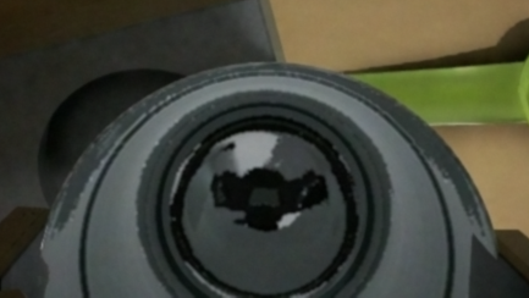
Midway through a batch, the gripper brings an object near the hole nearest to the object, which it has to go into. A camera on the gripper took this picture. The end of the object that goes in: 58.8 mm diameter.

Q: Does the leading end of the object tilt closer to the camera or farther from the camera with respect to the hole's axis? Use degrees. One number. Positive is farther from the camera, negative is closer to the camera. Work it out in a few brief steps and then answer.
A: If it were straight, the object would be seen about 30° from end-on
It's seen about 7° from end-on
Its back end leans 30 - 7 = 23° closer to the camera, so its leading end points farther from the camera
So: 23
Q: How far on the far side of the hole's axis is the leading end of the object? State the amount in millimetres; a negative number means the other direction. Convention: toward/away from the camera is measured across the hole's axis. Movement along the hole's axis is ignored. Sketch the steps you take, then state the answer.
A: Leading end at (264, 208), hole at (149, 172)
Gap along the axis ≈ 20.3 mm
Pushed straight in, it lands at (265, 170)
Its miss has a component of 16.2 px closer to the camera
Scale that way ≈ 3.3 px/mm
Offset = 16.2 / 3.3 = 4.9 mm
So: -4.9
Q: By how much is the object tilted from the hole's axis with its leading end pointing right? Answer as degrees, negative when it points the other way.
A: 2
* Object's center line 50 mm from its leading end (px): (266, 241)
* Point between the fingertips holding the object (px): (268, 262)
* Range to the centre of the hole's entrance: 25.5 cm
